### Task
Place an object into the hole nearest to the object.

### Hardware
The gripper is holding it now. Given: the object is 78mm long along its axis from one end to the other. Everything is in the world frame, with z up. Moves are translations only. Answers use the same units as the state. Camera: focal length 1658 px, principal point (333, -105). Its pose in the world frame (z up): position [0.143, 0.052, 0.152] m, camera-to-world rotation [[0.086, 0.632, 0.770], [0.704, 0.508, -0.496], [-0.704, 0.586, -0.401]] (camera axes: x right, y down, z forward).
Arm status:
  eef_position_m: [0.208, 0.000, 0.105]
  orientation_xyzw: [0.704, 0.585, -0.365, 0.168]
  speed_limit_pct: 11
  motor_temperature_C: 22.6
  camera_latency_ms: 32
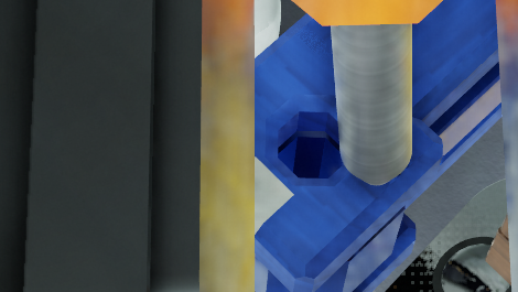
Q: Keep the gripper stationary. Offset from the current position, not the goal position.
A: [0.000, 0.000, 0.000]
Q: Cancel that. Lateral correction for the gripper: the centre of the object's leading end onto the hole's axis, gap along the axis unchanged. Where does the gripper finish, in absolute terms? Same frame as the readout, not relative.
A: [0.206, -0.008, 0.104]
